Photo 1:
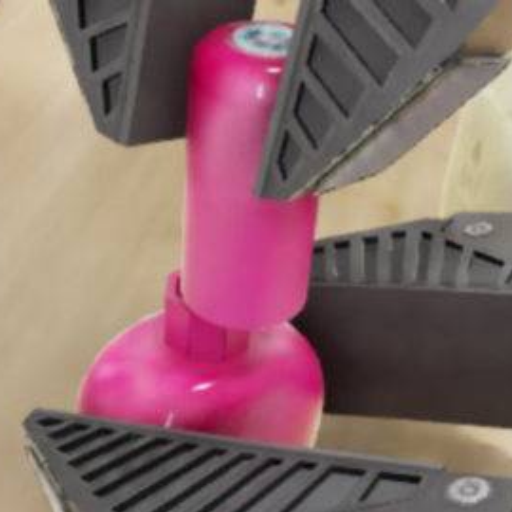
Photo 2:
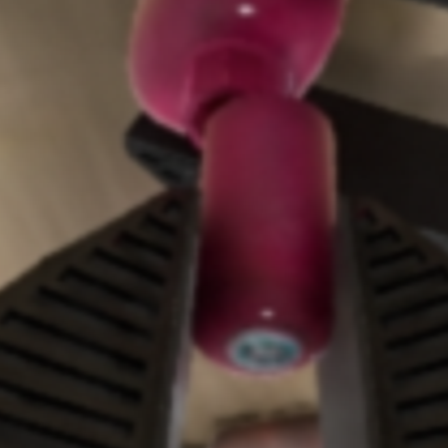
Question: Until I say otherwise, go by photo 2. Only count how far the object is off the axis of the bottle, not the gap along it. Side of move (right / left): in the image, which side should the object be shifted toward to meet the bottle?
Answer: Left

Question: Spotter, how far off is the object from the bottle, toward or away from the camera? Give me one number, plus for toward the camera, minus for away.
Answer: -1 mm
